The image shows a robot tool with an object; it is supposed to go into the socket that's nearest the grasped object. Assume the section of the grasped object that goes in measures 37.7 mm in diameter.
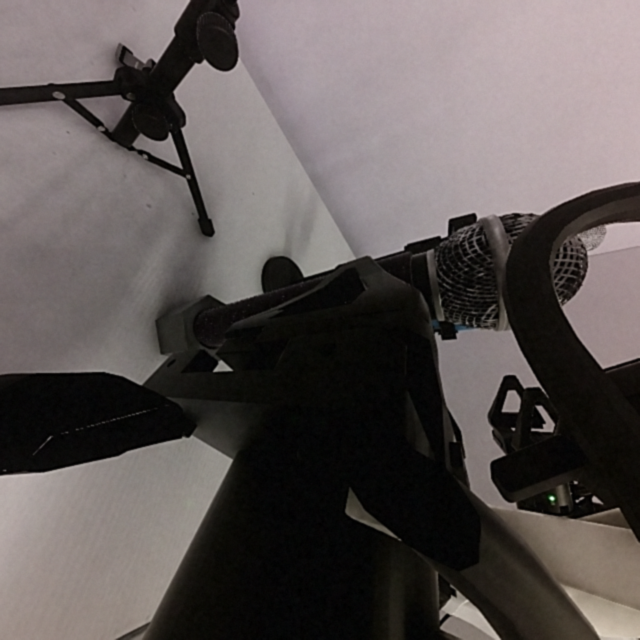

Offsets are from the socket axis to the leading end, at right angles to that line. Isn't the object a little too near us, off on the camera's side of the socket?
Yes

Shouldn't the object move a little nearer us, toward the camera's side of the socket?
No

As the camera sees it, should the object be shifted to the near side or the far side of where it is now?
the far side
